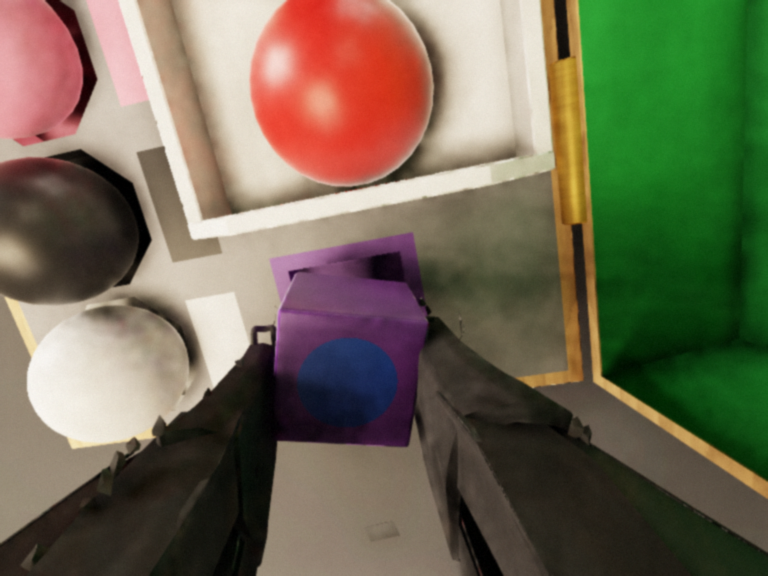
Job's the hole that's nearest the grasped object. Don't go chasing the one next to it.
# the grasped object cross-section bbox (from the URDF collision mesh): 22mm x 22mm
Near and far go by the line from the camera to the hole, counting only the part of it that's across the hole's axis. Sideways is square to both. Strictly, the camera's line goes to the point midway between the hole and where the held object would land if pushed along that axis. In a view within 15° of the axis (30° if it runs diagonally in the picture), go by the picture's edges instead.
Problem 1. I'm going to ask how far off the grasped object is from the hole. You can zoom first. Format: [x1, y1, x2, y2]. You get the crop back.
[260, 210, 470, 420]
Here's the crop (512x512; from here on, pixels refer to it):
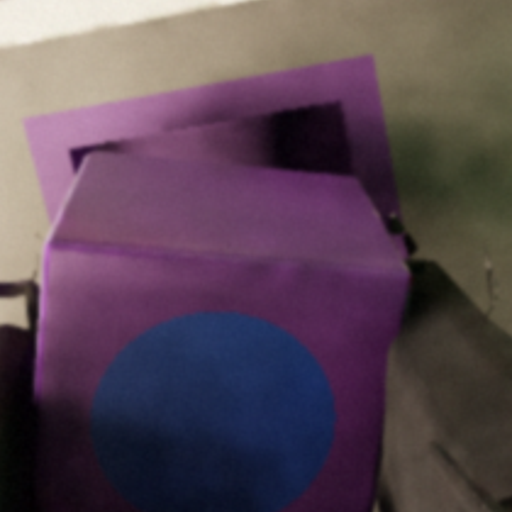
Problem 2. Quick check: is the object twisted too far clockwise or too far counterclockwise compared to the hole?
clockwise
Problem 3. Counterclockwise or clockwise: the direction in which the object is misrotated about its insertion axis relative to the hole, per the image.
clockwise
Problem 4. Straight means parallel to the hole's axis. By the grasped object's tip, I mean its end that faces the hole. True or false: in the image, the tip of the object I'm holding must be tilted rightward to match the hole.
True
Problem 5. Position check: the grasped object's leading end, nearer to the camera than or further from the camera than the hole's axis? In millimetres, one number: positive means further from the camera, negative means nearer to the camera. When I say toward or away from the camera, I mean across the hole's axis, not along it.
-0.4
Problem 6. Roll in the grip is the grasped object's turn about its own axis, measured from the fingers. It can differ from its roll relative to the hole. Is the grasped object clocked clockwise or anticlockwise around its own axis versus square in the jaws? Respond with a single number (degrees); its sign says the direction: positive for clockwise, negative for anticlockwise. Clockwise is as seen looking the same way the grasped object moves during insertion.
+9
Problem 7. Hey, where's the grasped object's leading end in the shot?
[212, 290]
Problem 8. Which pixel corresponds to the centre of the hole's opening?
[230, 257]
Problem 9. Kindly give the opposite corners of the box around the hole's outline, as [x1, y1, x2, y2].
[67, 103, 388, 396]
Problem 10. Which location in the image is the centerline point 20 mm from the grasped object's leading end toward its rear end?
[214, 408]
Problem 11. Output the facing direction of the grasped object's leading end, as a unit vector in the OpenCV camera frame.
[-0.09, -0.28, 0.96]
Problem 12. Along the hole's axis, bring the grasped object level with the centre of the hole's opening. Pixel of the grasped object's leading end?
[228, 252]
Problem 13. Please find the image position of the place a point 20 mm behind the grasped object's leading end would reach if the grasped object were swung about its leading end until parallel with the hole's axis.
[161, 404]
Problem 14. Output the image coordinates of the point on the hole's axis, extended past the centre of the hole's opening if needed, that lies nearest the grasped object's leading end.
[214, 295]
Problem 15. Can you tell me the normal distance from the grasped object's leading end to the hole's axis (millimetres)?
0.5 mm
